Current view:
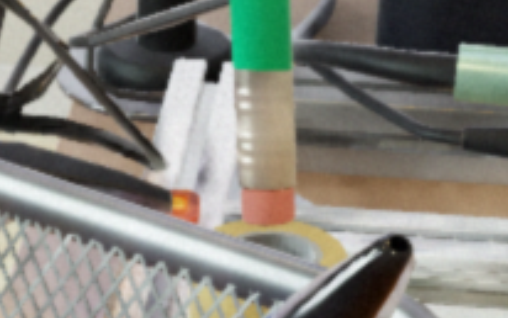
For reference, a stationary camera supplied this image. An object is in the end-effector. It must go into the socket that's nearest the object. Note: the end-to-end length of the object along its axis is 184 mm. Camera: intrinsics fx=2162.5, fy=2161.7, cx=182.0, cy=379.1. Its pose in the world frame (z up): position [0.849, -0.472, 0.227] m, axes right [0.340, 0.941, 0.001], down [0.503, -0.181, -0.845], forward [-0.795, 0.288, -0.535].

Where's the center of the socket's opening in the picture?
(268, 255)
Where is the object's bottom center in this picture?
(268, 222)
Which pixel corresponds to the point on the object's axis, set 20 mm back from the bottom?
(265, 101)
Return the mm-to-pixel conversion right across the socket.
6.1
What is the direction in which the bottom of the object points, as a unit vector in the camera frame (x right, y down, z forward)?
[0.04, 0.95, 0.32]
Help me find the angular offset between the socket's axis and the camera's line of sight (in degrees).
61
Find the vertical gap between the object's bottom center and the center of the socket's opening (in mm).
6.1
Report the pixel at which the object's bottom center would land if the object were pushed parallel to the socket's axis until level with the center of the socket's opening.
(267, 255)
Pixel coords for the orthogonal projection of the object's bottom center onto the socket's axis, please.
(268, 222)
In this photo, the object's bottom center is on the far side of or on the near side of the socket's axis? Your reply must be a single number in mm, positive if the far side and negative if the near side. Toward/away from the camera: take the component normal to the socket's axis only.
-0.1
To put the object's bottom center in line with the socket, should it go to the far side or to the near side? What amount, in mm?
0.1 mm to the far side
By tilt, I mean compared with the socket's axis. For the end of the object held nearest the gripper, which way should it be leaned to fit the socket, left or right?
right
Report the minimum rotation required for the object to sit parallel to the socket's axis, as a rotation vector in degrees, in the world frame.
[2, 13, 0]
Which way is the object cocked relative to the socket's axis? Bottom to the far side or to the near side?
near side
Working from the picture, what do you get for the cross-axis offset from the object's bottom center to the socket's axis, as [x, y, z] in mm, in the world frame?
[-0.1, 0.1, 0.0]
